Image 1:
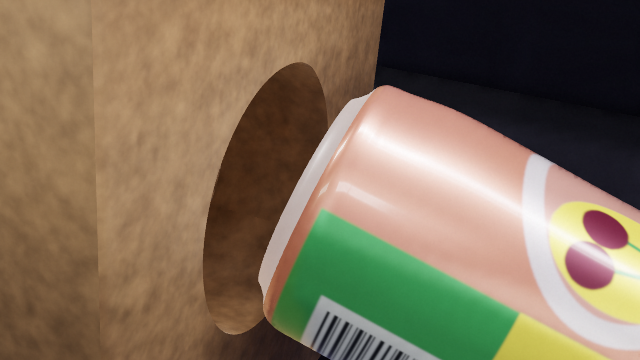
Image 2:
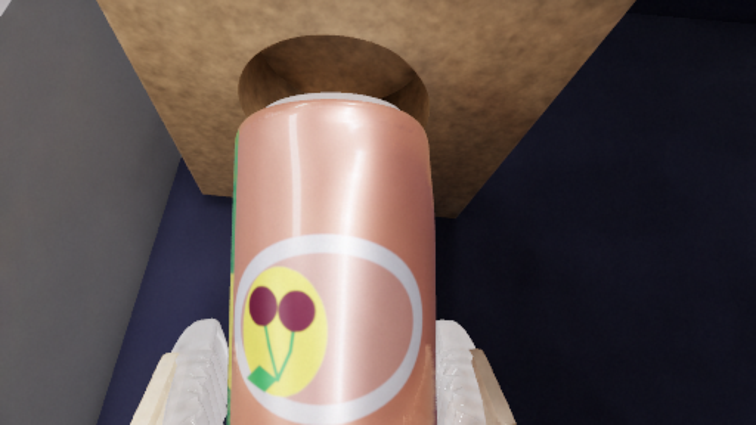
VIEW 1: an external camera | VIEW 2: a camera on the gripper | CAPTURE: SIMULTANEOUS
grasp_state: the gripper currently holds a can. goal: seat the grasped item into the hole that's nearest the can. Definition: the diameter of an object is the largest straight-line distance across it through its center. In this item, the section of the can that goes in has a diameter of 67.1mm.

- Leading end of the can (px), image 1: (308, 190)
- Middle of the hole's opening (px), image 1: (275, 199)
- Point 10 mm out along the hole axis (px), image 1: (310, 208)
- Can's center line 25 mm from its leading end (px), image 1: (397, 237)
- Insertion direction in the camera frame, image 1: [-0.92, -0.23, 0.32]
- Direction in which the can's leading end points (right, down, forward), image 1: [-0.88, -0.46, 0.11]
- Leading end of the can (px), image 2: (335, 122)
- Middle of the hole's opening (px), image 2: (335, 111)
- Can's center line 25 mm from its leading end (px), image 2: (335, 192)
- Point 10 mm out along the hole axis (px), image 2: (333, 133)
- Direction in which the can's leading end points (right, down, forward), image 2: [-0.01, -0.99, 0.13]
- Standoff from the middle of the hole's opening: 8.7 mm
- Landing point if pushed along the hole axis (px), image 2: (337, 103)
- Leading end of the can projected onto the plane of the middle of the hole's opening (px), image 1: (276, 182)

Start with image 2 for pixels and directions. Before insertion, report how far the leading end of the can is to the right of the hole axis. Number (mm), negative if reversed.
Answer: 0.3

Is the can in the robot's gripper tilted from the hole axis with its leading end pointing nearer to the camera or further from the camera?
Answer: Nearer

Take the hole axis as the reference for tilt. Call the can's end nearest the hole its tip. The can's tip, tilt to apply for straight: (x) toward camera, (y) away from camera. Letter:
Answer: y

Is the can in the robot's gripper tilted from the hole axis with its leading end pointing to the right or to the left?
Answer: Left

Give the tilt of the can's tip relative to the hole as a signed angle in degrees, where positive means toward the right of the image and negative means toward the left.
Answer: -5°

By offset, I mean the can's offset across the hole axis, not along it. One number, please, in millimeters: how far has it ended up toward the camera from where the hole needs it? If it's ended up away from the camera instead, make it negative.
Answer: +4.6 mm

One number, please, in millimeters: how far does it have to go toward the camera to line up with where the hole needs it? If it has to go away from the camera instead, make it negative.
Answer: -4.6 mm

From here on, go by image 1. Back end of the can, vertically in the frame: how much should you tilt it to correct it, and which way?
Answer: 13°, up
